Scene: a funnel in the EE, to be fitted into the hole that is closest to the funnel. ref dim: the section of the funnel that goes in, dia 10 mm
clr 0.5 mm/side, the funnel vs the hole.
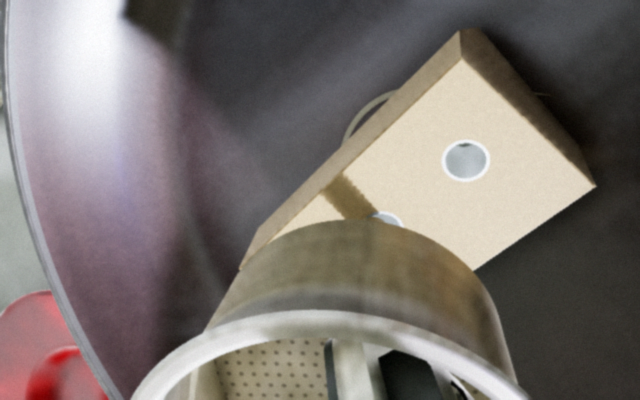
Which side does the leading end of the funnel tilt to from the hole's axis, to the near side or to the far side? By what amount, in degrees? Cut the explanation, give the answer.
far side, 10°

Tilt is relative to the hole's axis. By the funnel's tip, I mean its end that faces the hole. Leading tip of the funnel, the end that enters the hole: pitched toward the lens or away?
Away

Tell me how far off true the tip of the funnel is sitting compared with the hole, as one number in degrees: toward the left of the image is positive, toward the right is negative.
2°

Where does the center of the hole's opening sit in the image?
x=382, y=229

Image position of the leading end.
x=372, y=231

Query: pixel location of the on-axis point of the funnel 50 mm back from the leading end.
x=359, y=329

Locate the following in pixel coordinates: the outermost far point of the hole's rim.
x=380, y=243

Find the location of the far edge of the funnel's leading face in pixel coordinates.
x=370, y=246

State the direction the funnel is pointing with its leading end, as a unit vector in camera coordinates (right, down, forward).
[0.14, -0.38, 0.91]

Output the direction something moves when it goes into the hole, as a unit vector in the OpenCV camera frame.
[0.19, -0.52, 0.83]

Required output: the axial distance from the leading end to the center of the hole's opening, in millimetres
2.4 mm

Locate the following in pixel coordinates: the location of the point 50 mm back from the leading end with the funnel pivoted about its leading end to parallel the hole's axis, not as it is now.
x=348, y=356

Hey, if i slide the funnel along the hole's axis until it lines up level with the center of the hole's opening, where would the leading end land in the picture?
x=373, y=227
